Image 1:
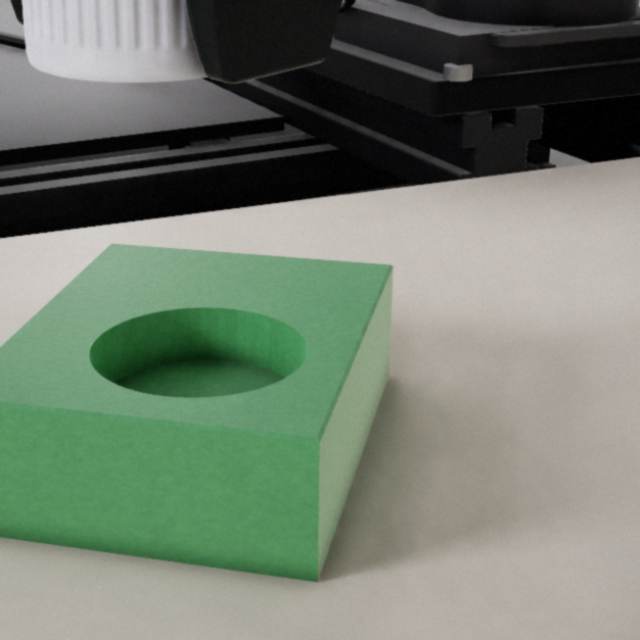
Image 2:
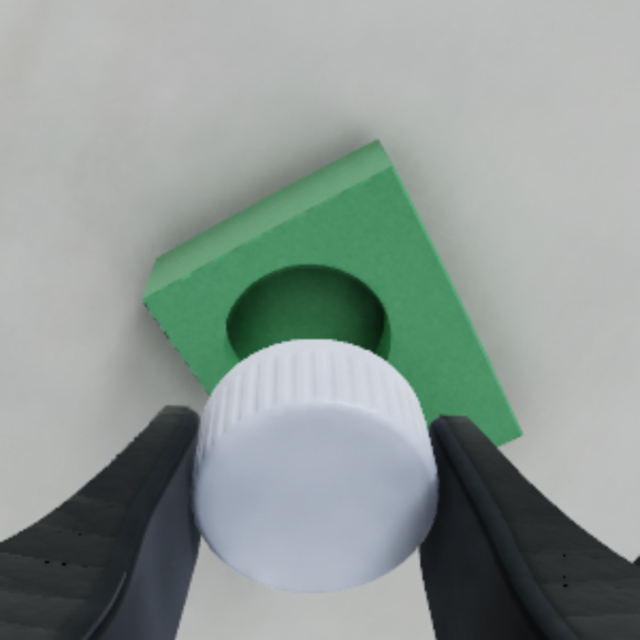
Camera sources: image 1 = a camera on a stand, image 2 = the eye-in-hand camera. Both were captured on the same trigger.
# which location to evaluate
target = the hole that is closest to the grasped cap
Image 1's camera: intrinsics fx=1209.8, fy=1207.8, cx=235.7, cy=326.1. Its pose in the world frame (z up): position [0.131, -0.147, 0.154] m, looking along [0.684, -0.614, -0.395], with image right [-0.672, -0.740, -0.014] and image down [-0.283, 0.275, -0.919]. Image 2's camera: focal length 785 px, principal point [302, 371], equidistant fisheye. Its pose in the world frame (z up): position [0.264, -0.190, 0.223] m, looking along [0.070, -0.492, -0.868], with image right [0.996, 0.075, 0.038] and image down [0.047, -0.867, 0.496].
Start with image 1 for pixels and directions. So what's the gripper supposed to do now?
Move the grasped cap 6 mm right and 8 mm farther from the camera. Then push it straight in.
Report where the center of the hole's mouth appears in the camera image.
[198, 348]
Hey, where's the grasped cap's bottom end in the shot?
[147, 55]
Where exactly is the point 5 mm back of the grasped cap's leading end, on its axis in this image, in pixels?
[146, 21]
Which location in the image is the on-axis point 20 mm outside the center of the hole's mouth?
[195, 239]
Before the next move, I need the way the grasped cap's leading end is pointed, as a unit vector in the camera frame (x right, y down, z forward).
[0.01, 0.91, 0.42]
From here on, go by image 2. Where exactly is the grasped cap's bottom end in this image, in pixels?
[312, 437]
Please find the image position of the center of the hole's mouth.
[307, 342]
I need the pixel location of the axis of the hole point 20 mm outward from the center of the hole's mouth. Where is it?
[311, 388]
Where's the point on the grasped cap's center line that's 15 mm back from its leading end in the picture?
[315, 495]
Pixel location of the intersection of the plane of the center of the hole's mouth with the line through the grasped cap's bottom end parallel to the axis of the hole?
[300, 300]
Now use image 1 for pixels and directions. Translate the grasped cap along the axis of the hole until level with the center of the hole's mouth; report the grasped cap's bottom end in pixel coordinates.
[161, 370]
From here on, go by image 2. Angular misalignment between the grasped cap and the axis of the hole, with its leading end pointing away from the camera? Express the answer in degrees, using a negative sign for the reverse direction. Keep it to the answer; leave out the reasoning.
1
